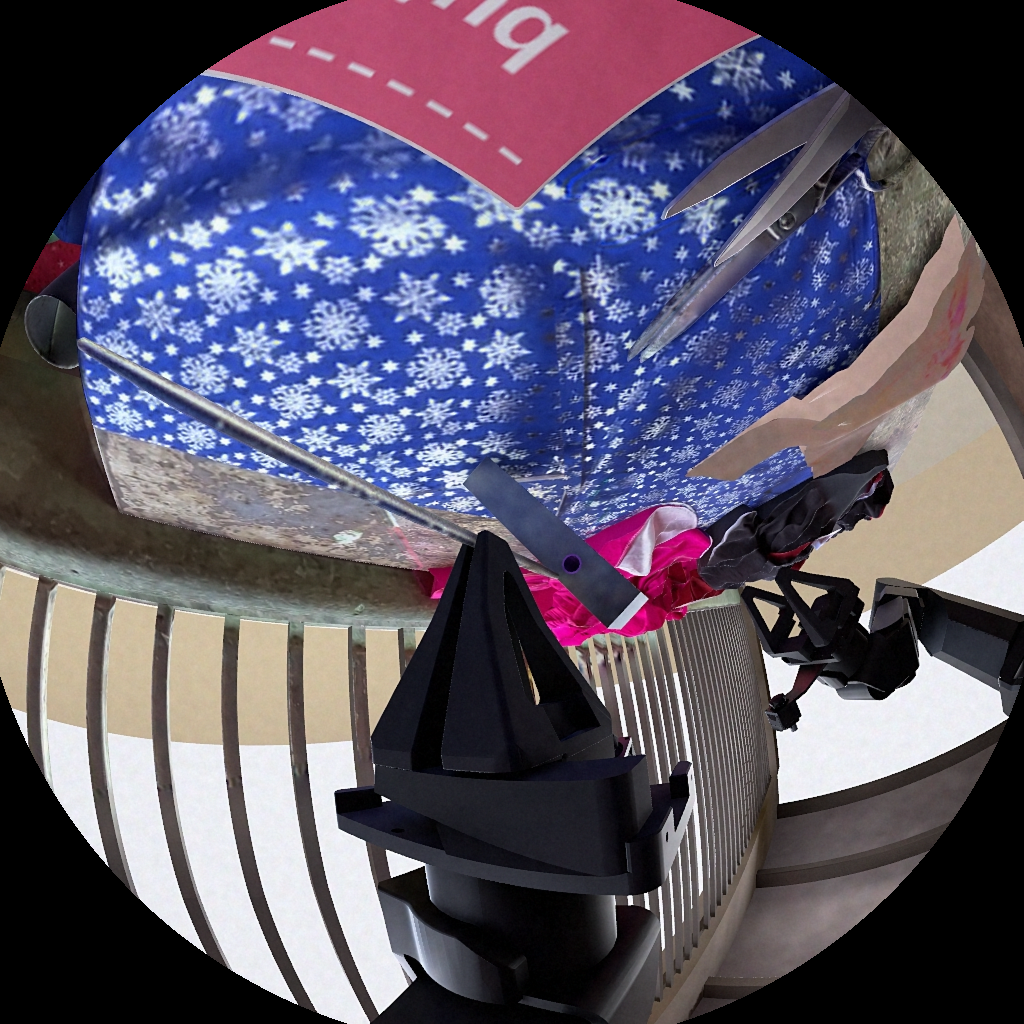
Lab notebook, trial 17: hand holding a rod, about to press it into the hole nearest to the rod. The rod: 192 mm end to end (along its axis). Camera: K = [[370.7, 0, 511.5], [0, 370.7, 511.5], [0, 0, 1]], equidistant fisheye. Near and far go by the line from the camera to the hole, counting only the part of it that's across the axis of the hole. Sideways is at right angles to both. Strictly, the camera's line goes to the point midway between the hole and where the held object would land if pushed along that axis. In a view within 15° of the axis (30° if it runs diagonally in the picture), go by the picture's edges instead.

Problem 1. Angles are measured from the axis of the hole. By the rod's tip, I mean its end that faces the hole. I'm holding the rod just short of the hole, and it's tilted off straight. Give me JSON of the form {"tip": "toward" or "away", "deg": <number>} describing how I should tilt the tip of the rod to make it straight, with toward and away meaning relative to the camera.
{"tip": "away", "deg": 6.5}

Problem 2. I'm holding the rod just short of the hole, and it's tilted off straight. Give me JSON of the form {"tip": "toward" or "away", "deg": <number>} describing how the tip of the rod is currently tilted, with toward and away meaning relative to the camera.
{"tip": "toward", "deg": 6.5}

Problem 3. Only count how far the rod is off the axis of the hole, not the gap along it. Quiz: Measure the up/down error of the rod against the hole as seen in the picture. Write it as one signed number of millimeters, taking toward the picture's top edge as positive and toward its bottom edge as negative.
-9 mm

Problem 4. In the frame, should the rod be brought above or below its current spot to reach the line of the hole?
Above

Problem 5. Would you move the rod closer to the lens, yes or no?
Yes

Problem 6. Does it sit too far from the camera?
Yes.

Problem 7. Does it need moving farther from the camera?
No.
